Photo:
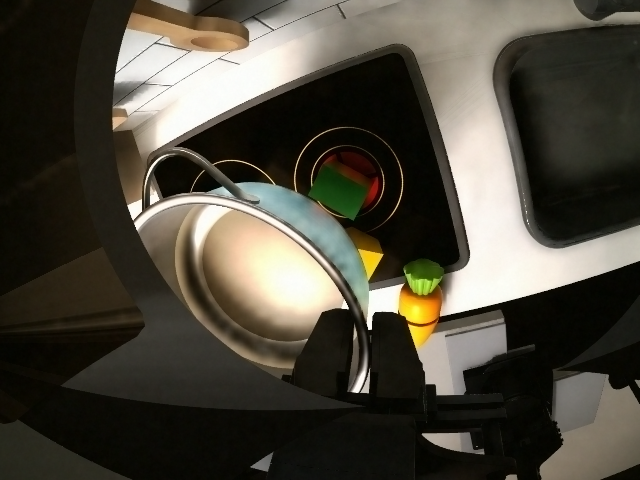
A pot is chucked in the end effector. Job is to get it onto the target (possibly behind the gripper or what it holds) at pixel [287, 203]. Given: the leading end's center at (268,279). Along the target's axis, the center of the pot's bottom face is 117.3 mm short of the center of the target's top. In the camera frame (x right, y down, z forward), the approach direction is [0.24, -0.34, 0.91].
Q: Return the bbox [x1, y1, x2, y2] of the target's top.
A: [148, 49, 461, 312]
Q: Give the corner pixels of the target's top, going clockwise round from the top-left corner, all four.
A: (148,160), (400,49), (461,262), (214,312)
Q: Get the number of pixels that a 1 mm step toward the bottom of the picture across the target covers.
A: 1.1
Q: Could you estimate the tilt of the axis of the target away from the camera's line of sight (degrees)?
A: 24
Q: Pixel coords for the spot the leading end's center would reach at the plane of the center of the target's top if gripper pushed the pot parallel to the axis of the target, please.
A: (321,217)
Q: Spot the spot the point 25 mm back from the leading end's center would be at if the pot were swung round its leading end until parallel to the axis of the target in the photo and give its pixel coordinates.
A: (249,302)
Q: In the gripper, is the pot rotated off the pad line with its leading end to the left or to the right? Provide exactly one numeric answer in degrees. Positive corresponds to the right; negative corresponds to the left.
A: 4
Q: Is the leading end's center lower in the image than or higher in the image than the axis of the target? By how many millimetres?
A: 11 mm lower
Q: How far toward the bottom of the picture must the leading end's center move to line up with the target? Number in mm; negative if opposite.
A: -11
